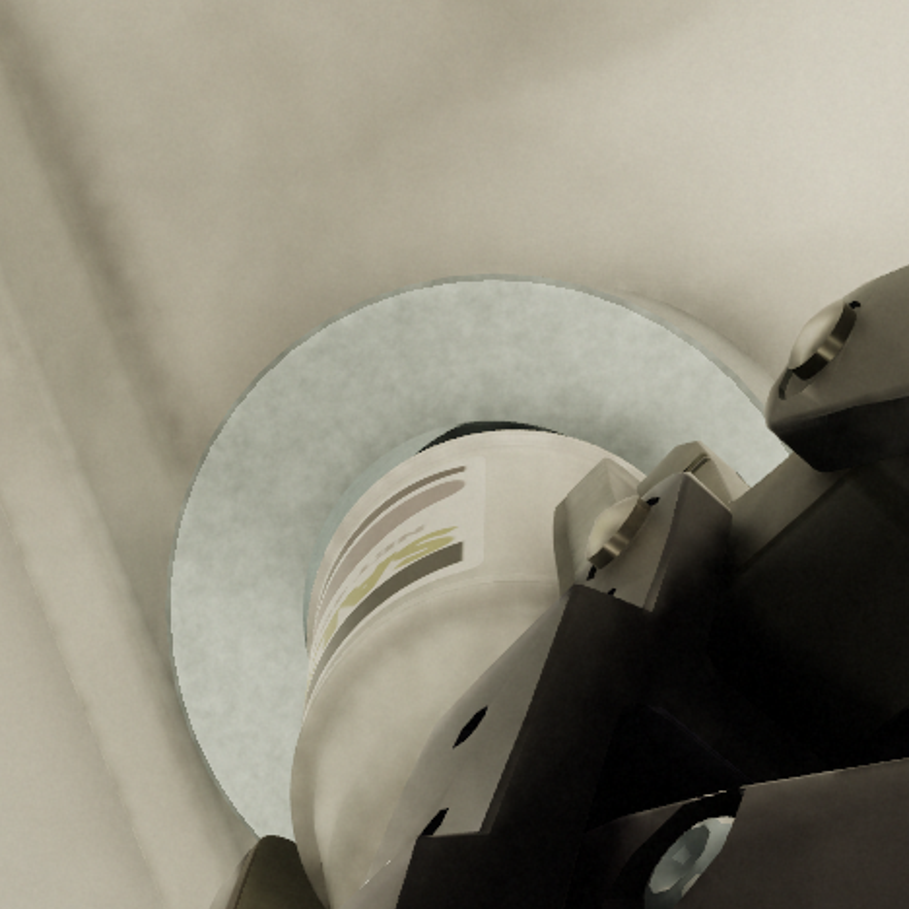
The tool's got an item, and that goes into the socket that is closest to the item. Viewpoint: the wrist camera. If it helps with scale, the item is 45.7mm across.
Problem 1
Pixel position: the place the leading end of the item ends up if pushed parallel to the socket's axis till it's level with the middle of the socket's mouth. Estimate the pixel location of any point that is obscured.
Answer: (533, 613)
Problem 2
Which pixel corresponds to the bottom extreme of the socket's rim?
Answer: (495, 812)
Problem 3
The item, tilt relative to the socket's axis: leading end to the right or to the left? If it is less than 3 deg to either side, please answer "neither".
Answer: left
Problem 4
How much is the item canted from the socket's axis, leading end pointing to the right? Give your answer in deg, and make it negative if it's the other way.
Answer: -11
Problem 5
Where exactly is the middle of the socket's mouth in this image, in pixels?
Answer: (494, 617)
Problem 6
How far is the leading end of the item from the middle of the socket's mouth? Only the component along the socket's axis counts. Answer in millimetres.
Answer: Hard to tell when looking along the axis: roughly 5 to 27 mm. A look from the side would help.
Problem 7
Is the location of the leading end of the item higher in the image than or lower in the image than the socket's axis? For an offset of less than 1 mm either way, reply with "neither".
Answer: neither
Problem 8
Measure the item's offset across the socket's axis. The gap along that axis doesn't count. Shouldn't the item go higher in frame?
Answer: No
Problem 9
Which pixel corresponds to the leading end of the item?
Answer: (515, 628)
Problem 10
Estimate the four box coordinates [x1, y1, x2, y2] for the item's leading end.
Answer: [311, 430, 716, 819]
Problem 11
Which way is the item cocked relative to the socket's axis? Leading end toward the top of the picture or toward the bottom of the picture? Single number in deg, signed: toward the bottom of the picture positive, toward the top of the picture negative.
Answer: -7
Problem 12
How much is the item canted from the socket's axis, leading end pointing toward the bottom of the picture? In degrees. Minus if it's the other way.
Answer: -7
